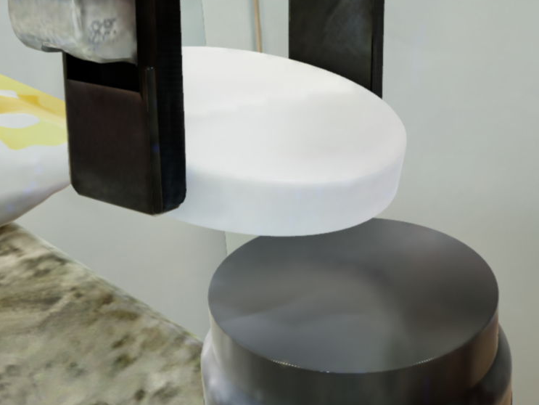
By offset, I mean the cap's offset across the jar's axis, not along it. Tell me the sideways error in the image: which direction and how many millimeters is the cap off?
Left, 20.7 mm
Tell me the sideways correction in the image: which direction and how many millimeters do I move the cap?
Right, 20.7 mm
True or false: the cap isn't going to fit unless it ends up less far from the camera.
True
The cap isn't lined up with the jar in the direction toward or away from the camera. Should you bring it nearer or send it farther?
Nearer
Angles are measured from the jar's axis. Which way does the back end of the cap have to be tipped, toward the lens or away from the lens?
Away from the lens
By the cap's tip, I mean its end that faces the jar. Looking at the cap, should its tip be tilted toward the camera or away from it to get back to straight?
toward
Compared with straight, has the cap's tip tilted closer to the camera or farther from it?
Farther from the camera.
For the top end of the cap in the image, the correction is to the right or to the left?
left
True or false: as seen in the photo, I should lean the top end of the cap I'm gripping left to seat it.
True
